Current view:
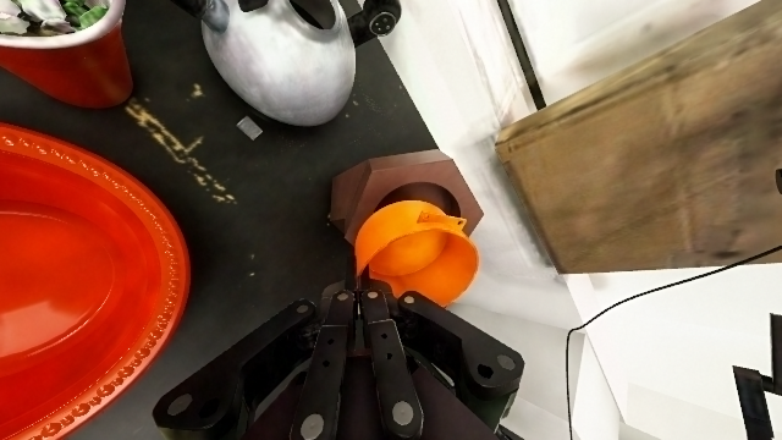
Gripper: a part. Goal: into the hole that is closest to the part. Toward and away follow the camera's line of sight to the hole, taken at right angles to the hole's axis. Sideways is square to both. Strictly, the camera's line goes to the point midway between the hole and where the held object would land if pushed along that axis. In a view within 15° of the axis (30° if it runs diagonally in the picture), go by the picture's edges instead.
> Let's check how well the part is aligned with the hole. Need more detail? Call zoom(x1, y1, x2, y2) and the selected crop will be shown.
zoom(290, 90, 510, 310)
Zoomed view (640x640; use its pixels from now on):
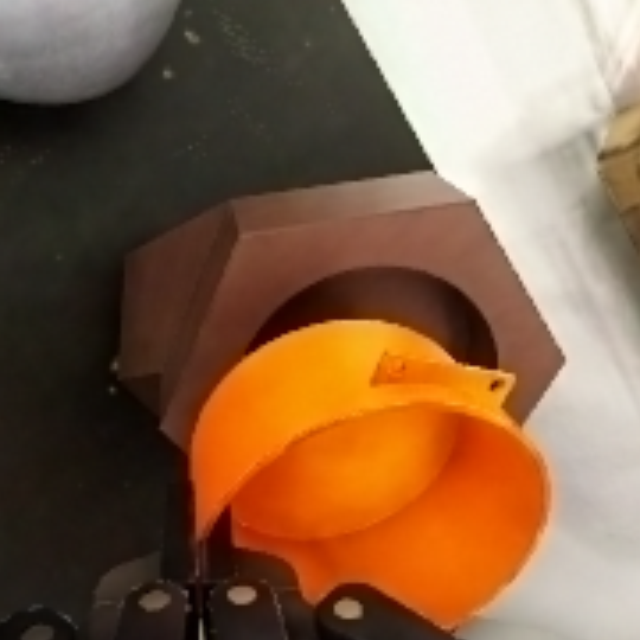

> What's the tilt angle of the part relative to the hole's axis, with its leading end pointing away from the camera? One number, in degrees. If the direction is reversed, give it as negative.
-5.4

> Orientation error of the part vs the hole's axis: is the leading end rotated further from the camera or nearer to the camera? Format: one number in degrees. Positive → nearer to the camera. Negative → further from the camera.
+5.4

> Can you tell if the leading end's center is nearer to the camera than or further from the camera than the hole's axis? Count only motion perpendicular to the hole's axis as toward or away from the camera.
Nearer

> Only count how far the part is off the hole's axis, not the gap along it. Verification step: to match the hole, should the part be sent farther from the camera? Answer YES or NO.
YES

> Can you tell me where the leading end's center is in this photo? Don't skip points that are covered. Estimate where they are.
(331, 438)

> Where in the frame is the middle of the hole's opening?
(369, 394)

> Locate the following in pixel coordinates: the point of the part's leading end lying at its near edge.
(283, 332)

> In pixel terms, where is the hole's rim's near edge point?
(322, 278)

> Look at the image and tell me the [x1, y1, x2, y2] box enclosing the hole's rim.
[235, 266, 498, 500]

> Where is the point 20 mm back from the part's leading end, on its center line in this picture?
(350, 486)

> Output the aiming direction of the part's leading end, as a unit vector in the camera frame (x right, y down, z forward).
[-0.21, -0.55, 0.81]

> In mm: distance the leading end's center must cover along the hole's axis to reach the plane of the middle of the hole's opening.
27 mm

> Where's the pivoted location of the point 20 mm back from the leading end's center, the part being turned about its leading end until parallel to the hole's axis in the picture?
(347, 482)

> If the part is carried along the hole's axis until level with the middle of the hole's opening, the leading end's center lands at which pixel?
(314, 390)
